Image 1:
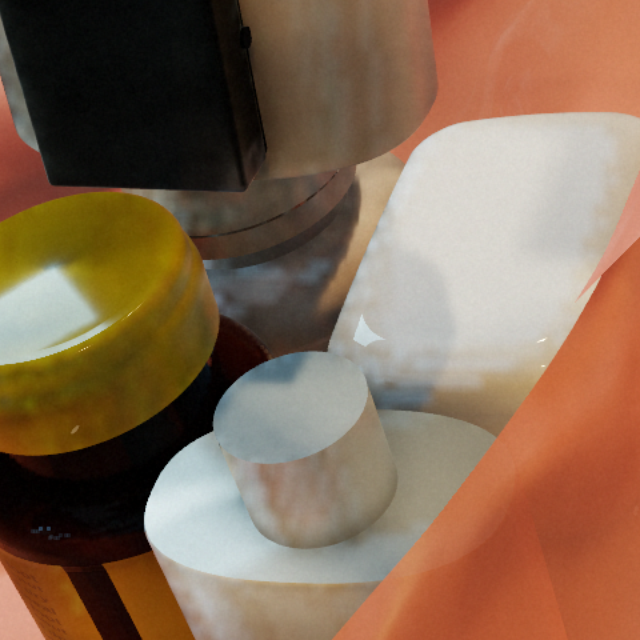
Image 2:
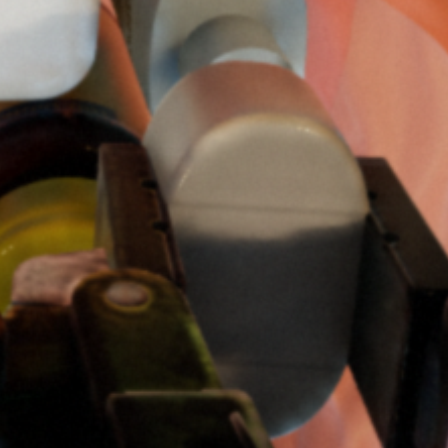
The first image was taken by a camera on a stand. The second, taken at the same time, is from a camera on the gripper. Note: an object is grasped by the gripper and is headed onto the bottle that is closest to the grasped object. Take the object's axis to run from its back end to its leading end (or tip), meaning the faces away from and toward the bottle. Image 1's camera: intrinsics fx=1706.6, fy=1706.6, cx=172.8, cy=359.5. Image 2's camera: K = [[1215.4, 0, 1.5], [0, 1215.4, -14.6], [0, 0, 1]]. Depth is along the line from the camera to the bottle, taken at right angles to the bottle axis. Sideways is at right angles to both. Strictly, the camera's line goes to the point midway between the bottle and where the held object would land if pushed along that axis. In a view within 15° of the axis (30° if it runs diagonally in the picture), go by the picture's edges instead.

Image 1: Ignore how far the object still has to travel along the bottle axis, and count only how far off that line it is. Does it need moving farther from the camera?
No.
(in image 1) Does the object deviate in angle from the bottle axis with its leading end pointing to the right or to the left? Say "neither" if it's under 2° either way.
Left
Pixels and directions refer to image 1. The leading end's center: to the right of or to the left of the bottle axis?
Right
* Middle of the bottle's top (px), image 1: [289, 405]
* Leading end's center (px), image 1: [220, 102]
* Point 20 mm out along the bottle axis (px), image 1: [236, 269]
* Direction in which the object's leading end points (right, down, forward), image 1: [0.20, 0.76, 0.62]
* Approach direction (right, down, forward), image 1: [0.32, 0.73, 0.60]
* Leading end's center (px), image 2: [230, 213]
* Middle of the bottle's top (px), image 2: [246, 97]
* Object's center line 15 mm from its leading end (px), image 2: [249, 265]
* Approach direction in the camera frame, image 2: [-0.04, -0.37, 0.93]
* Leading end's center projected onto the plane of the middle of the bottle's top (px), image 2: [186, 101]
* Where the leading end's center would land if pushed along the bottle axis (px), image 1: [309, 345]
